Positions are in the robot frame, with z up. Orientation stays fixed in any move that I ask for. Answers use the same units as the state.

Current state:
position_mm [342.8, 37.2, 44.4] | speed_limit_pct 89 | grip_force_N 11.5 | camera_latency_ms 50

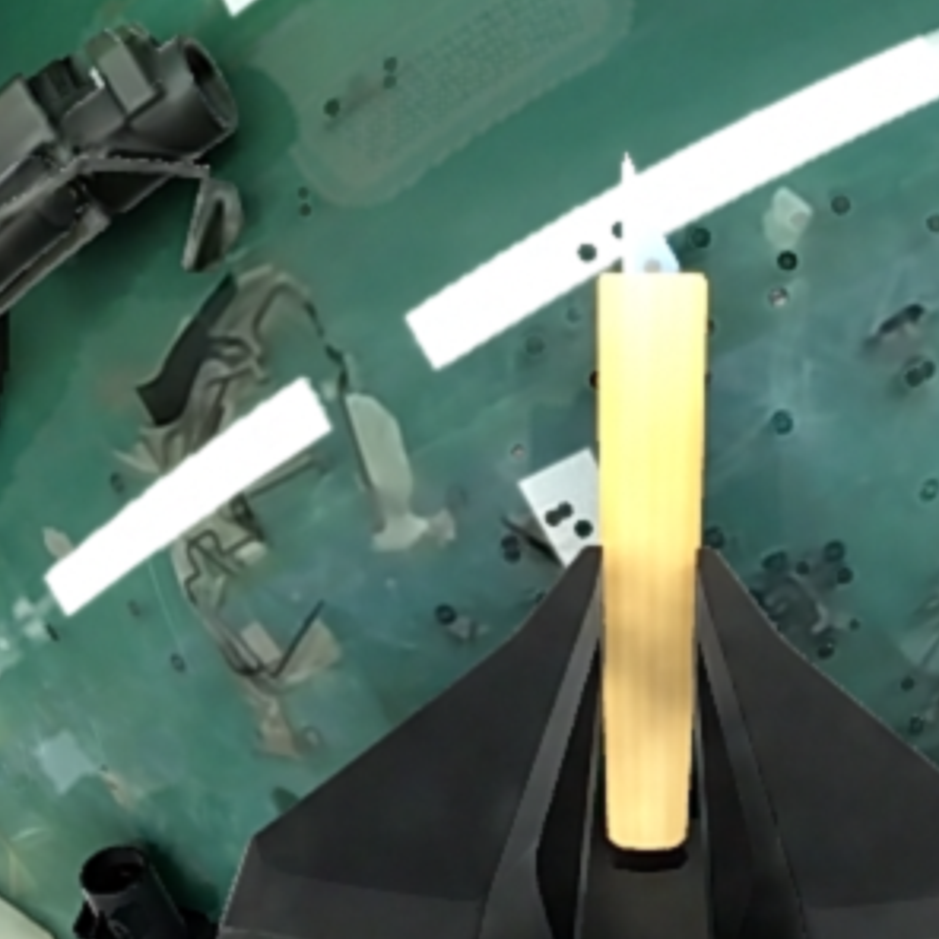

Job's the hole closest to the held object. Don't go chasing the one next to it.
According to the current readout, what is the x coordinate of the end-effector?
342.8 mm
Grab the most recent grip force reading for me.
11.5 N
